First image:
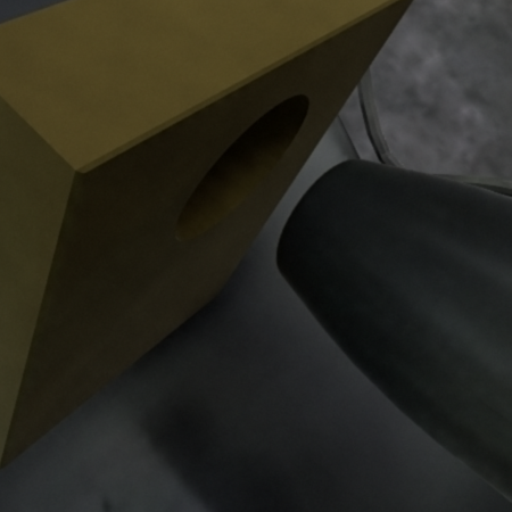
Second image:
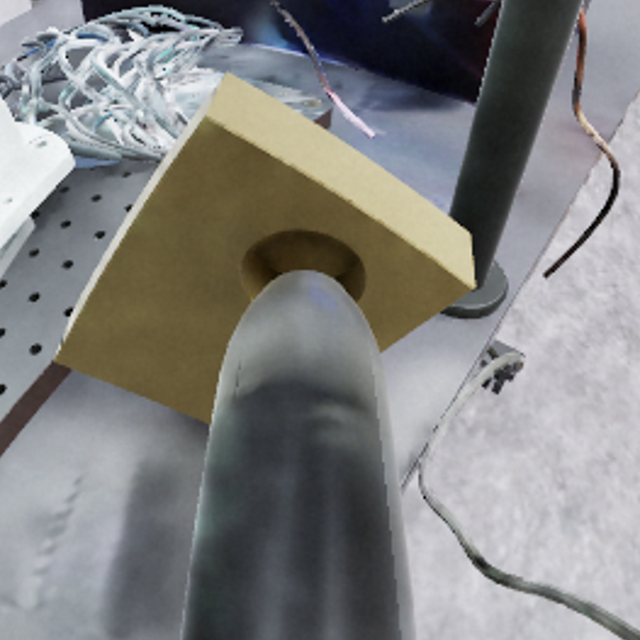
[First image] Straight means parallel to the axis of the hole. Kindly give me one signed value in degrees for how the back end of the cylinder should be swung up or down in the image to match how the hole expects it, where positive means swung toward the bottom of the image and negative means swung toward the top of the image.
+7°
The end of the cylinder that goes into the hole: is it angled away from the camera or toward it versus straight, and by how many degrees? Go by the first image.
Away from the camera, 13°
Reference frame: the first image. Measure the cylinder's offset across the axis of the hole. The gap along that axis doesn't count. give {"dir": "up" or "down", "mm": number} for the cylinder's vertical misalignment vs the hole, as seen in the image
{"dir": "up", "mm": 2.8}
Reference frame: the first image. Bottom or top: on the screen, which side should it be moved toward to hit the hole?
bottom
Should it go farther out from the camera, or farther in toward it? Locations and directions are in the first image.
Farther out from the camera, 3.7 mm.
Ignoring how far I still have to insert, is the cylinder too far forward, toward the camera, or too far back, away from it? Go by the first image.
It's too far forward.
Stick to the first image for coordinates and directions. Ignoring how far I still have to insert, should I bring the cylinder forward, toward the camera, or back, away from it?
I should bring it back.
